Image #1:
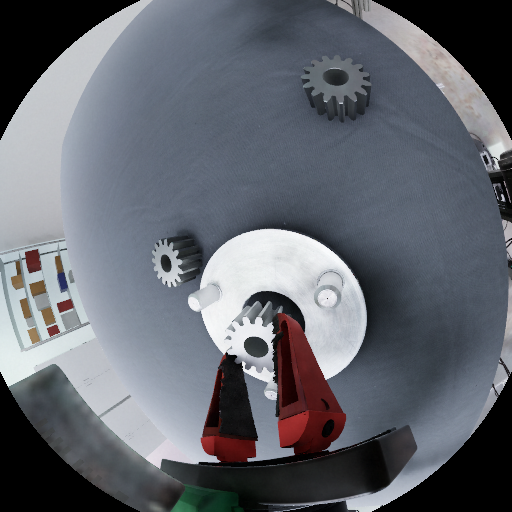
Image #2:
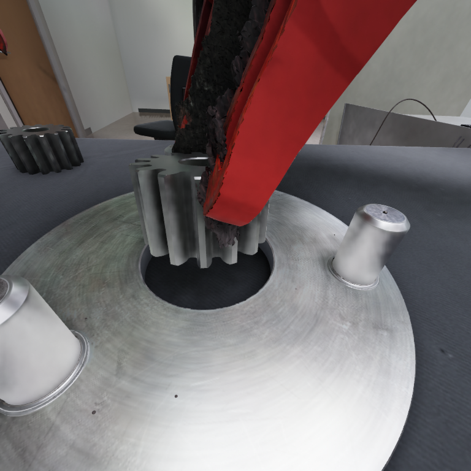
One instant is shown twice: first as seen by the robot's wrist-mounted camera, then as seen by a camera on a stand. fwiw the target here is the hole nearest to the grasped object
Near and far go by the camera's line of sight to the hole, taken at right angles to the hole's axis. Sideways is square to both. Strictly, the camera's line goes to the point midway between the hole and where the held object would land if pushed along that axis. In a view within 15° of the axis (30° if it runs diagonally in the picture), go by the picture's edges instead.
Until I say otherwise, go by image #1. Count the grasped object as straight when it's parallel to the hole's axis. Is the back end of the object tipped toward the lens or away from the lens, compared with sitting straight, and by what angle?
Toward the lens, 8°
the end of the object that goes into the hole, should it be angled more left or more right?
right
